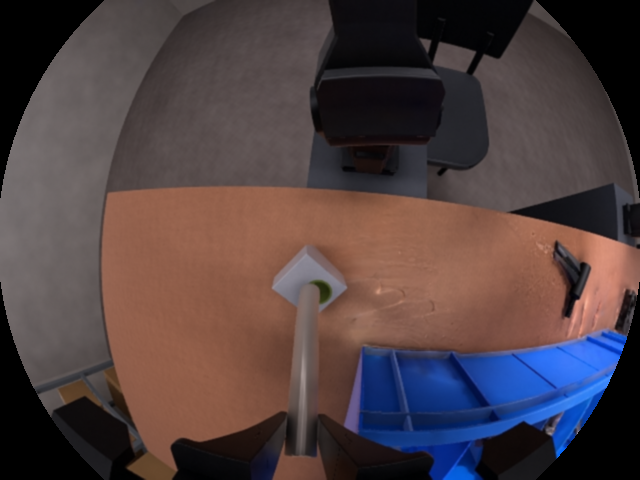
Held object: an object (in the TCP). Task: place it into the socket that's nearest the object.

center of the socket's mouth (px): (318, 292)
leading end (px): (310, 289)
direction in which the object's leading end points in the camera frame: [0.01, -0.54, 0.84]
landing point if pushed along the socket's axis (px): (309, 285)
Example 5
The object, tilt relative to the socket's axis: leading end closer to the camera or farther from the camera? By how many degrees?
closer, 14°
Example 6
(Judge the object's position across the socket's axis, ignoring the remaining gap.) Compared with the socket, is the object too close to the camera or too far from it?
Too close
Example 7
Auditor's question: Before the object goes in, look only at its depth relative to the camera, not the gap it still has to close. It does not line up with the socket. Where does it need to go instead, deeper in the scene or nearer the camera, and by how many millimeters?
Deeper in the scene, 8.6 mm
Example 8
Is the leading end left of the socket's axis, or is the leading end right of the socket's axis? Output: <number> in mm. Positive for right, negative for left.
-7.2
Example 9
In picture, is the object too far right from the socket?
No
